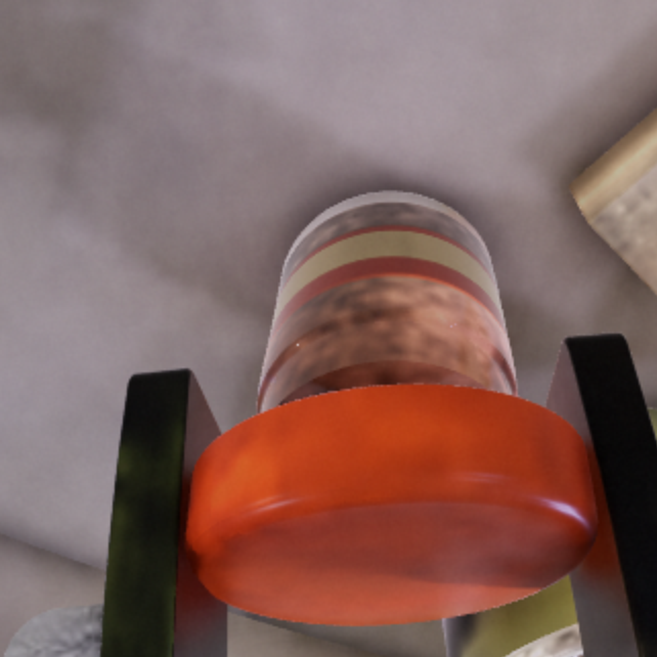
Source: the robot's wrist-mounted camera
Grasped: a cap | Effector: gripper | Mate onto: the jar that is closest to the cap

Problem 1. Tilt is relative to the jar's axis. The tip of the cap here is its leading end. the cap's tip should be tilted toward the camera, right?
no

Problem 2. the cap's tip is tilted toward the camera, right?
yes

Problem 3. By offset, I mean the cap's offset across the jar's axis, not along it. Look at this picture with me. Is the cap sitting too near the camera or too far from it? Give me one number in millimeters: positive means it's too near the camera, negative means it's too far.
+19.9 mm

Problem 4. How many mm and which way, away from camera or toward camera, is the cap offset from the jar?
19.9 mm toward the camera.
